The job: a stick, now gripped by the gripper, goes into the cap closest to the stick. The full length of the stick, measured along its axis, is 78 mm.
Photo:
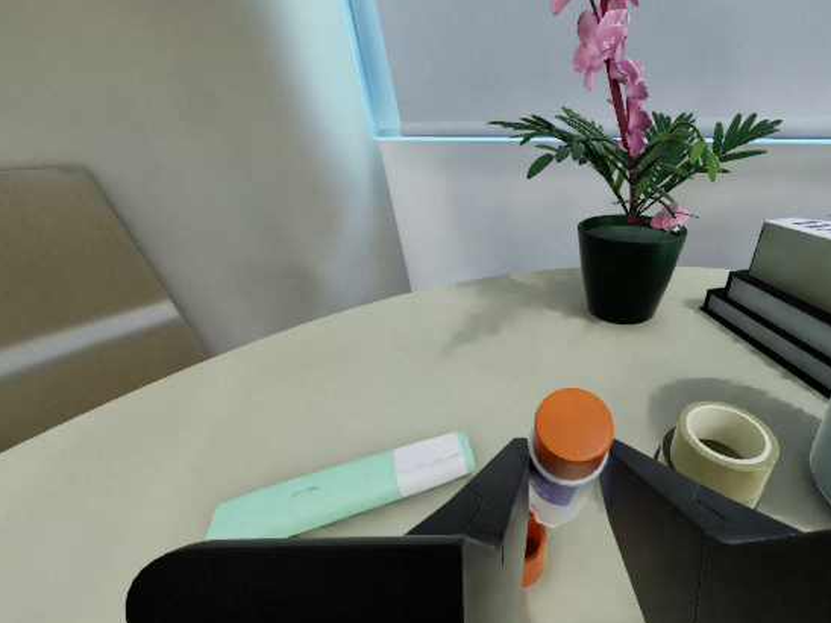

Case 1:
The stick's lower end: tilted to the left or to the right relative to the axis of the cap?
Left
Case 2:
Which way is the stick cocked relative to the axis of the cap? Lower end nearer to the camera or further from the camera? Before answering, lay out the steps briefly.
If it were straight, the stick would be seen about 33° from end-on
It's seen about 13° from end-on
Its back end leans 33 - 13 = 20° nearer to the camera, so its lower end points further from the camera
Answer: Further
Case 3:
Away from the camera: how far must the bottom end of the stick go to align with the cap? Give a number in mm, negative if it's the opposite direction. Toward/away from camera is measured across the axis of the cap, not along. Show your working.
Lower end at (550, 504), cap at (518, 534)
Gap along the axis ≈ 7.9 mm
Pushed straight in, it lands at (550, 515)
Its miss has a component of 18.6 px further from the camera
Scale that way ≈ 2.47 px/mm
Offset = 18.6 / 2.47 = 7.5 mm
Answer: -7.5
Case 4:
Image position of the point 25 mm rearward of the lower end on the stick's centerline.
(556, 486)
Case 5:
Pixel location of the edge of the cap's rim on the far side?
(519, 512)
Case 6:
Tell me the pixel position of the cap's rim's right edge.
(542, 534)
